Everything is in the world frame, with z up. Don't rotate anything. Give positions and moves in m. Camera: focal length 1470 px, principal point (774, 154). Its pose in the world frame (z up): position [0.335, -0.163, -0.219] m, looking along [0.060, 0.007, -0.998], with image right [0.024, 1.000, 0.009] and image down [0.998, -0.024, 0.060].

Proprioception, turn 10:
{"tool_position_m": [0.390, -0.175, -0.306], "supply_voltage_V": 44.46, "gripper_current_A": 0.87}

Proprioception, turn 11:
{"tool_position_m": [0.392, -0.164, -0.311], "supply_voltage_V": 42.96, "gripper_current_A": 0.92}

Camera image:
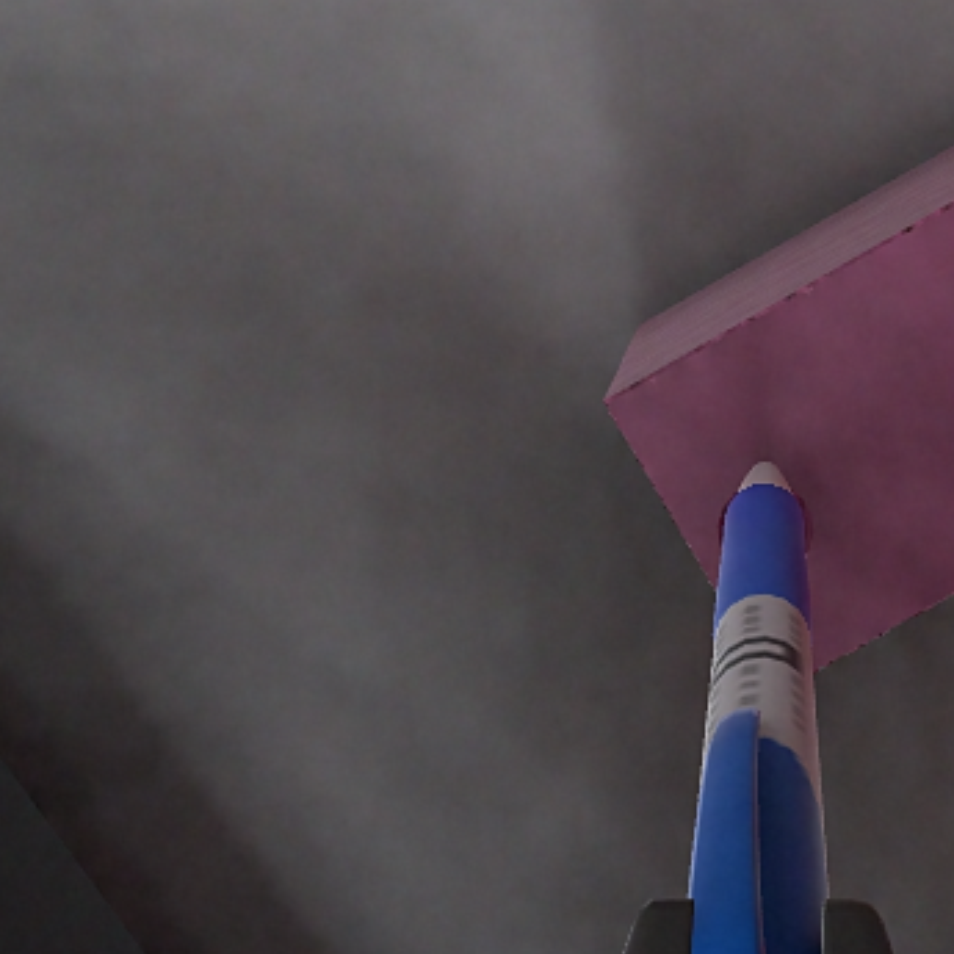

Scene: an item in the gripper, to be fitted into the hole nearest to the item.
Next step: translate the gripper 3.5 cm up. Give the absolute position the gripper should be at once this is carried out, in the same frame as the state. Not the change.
[0.392, -0.164, -0.276]
